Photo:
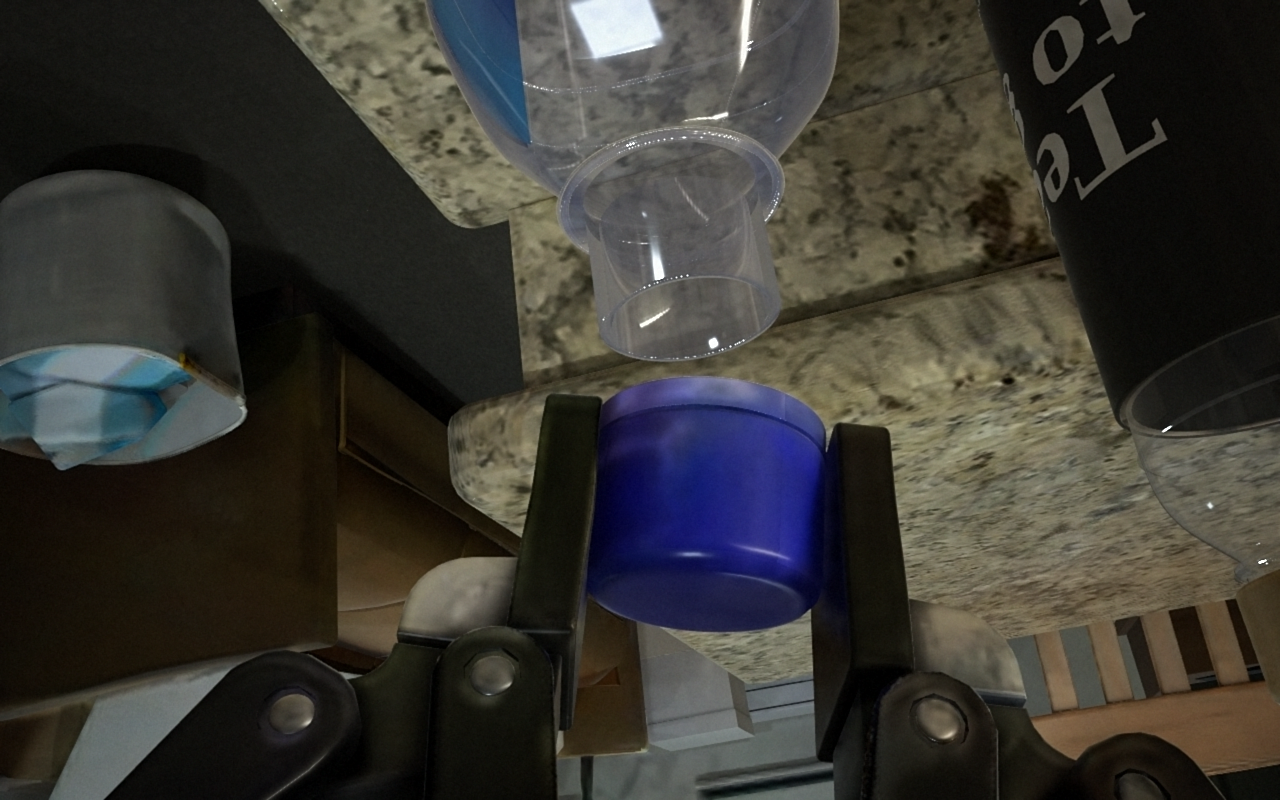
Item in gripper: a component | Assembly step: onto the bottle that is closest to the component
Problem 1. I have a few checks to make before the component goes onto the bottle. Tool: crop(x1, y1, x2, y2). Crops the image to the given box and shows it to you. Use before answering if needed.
crop(420, 240, 950, 770)
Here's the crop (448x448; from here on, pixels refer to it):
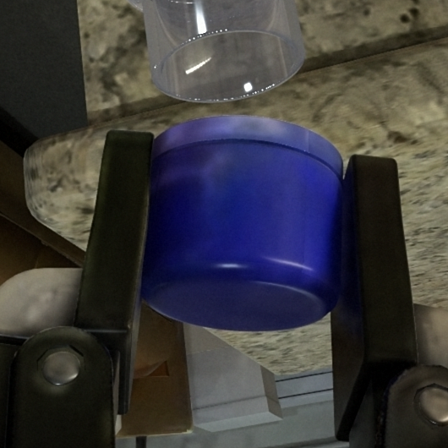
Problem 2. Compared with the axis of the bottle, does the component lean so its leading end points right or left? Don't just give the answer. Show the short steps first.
Leading end at (244, 162)
20 mm back along its center line: (237, 284)
If it were straight, that would be at (264, 286)
The difference has a component of 27.0 px left
At about 6.8 px/mm, that's 27.0 / 6.8 = 4.0 mm
Its rear end leans asin(4.0 / 20) = 12° that way, so its leading end points right
So: Right
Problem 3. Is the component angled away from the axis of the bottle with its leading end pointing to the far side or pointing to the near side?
Far side
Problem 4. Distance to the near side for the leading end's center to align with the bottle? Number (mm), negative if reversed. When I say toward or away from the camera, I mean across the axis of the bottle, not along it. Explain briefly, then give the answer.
Leading end at (244, 162), bottle at (228, 66)
Gap along the axis ≈ 16.2 mm
Pushed straight on, it lands at (229, 72)
Its miss has a component of 5.3 px to the far side
Scale that way ≈ 2.88 px/mm
Offset = 5.3 / 2.88 = 1.8 mm
So: 1.8
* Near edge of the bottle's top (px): (221, 27)
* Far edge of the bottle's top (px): (234, 100)
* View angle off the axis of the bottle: 62°
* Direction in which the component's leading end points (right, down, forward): [0.08, -0.88, 0.47]
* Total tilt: 13°
